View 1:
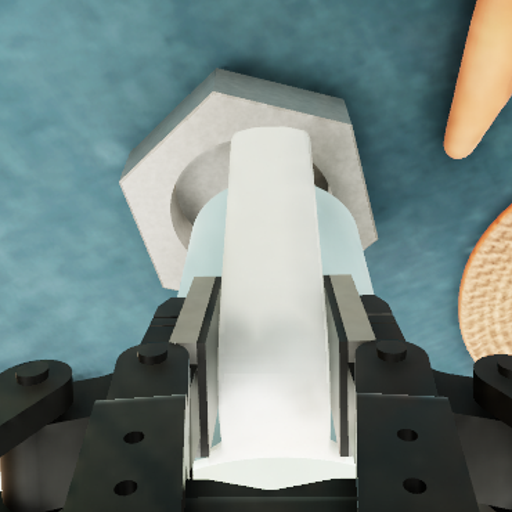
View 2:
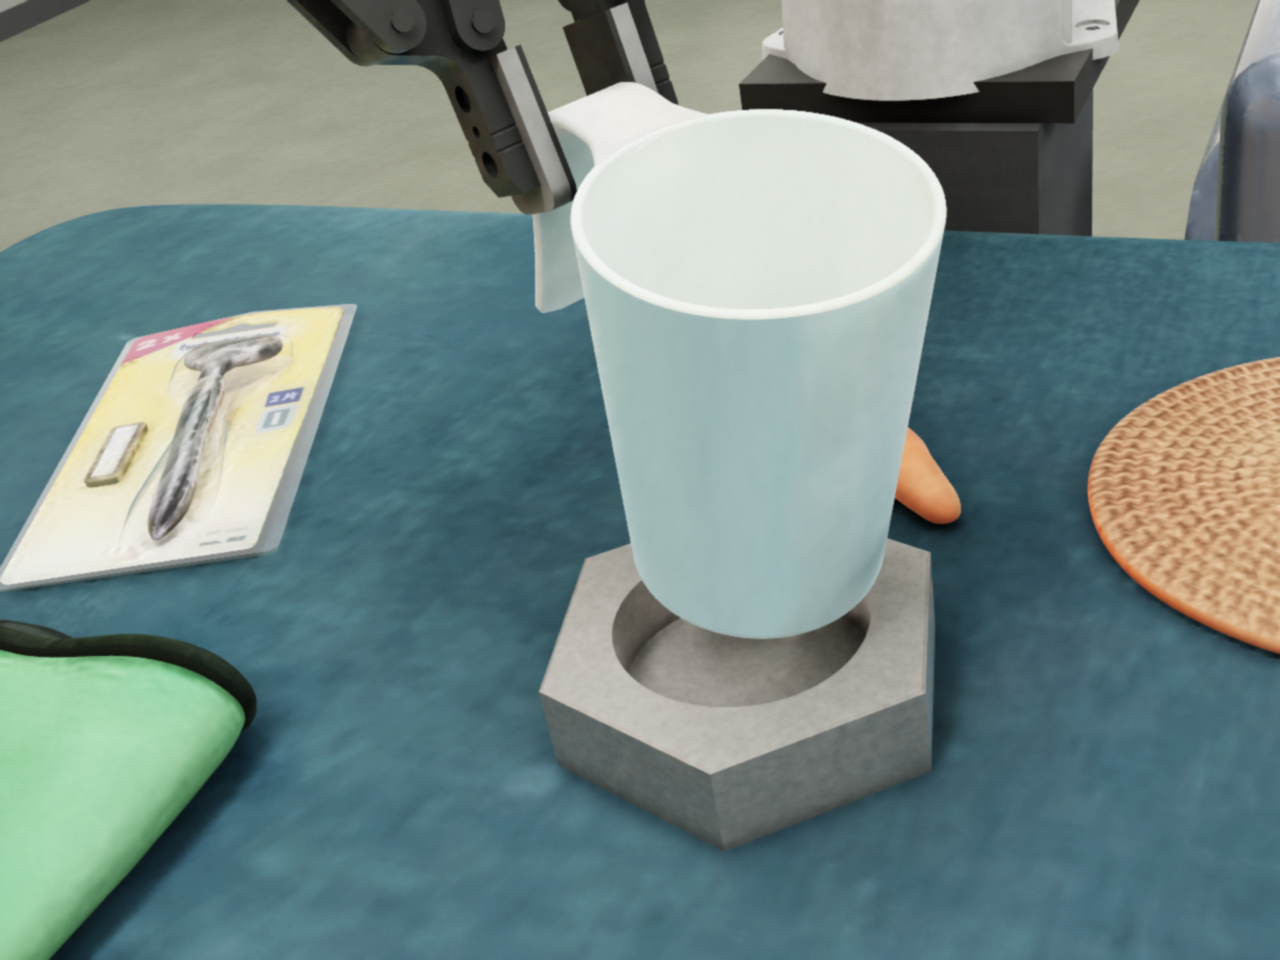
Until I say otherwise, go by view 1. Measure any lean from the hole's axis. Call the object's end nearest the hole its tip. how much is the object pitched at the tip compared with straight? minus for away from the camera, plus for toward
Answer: +12°
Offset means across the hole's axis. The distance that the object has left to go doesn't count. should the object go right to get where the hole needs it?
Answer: no
